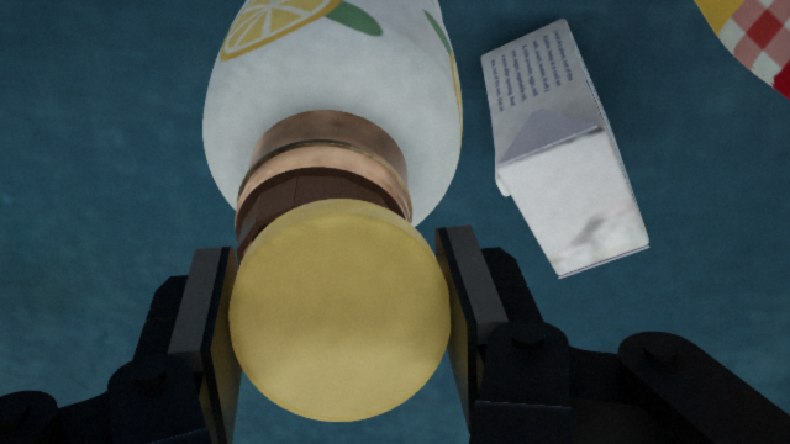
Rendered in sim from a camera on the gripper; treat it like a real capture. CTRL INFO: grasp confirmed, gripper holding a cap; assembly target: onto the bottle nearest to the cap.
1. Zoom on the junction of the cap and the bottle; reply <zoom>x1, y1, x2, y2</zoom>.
<zoom>220, 0, 660, 440</zoom>
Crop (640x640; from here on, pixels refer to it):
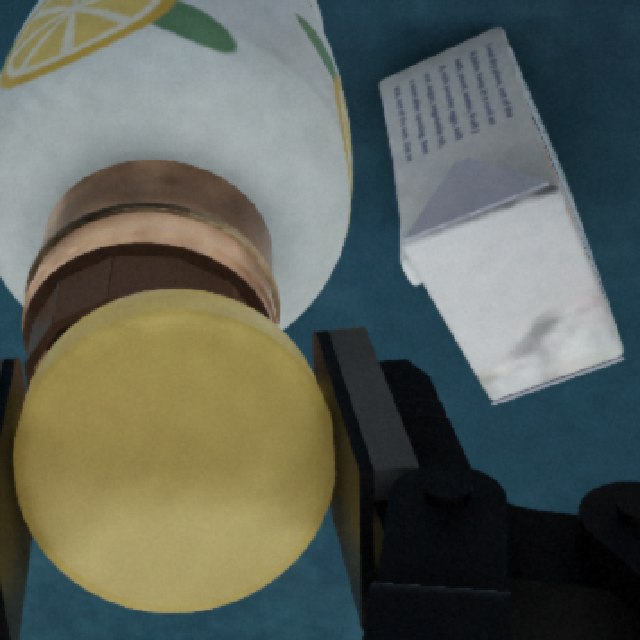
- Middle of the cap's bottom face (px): (174,431)
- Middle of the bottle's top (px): (144,390)
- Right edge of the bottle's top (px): (262,401)
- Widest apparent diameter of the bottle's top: 240 px
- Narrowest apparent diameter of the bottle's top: 174 px
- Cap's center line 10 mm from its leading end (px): (176,459)
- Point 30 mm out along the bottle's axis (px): (126,553)
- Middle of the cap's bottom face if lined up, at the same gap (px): (137,455)
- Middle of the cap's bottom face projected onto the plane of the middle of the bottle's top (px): (179,367)
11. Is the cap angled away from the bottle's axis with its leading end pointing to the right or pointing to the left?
Left
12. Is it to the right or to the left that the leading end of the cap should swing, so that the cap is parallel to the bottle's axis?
Right
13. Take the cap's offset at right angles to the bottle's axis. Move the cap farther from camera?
Yes
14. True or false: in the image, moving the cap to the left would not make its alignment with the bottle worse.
True
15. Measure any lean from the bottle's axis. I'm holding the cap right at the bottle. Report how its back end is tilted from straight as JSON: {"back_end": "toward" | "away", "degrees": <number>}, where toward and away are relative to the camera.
{"back_end": "toward", "degrees": 25}
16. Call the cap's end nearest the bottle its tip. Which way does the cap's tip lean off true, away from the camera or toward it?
Away
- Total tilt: 25 deg
